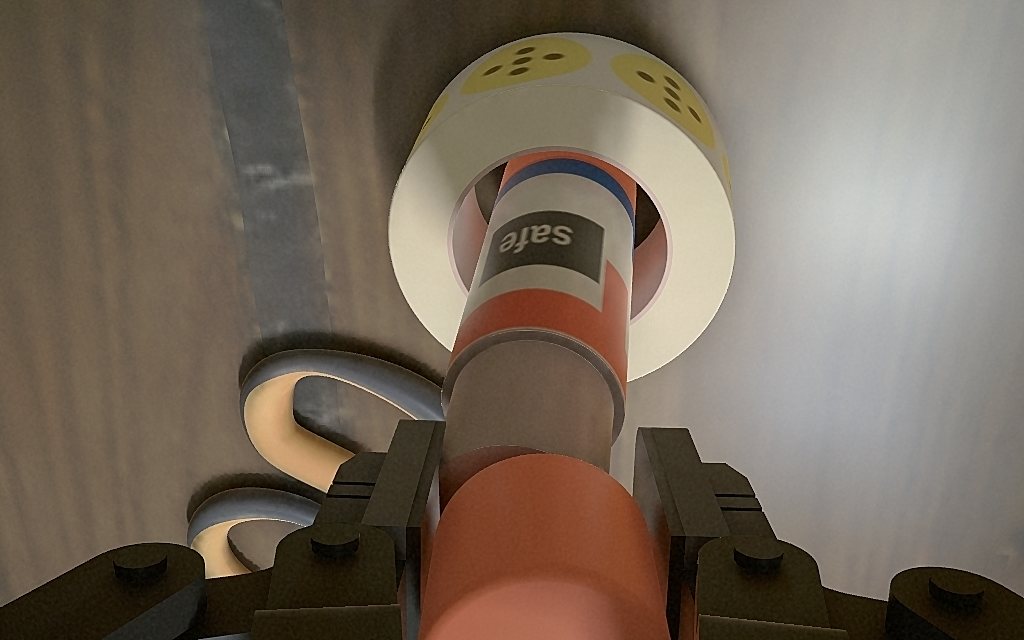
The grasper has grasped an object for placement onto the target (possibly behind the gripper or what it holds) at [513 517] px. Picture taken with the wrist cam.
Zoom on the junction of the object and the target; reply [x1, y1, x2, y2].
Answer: [240, 130, 750, 640]
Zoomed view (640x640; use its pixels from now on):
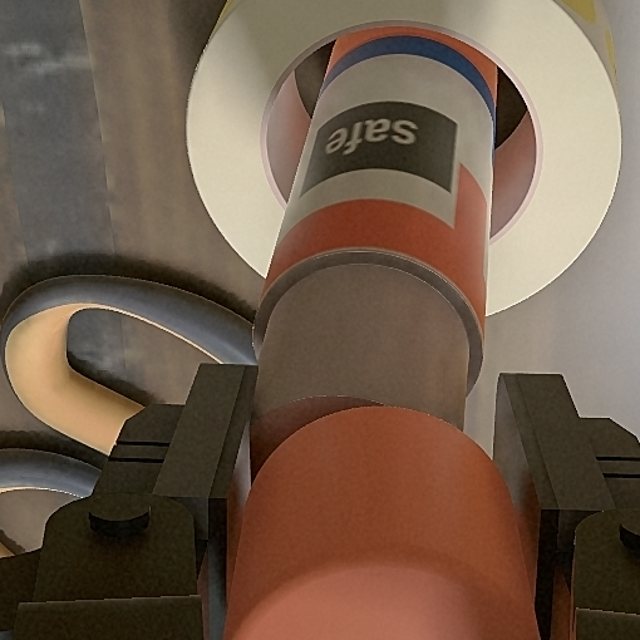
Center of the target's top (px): (343, 486)
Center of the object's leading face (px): (379, 532)
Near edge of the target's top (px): (356, 396)
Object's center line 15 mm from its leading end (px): (380, 612)
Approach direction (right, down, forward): [0.12, -0.53, 0.84]
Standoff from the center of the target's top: 6.2 mm
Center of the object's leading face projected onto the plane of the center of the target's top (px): (384, 489)
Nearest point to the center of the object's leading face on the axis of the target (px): (336, 529)
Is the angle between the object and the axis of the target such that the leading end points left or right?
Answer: Left
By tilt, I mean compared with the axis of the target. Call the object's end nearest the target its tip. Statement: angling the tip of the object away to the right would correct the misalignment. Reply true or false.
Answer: true
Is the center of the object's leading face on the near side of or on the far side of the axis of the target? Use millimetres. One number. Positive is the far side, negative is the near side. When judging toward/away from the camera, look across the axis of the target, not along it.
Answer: -0.5
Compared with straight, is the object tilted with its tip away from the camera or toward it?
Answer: It's tilted with its tip away from the camera.
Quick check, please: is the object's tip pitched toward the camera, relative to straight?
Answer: No
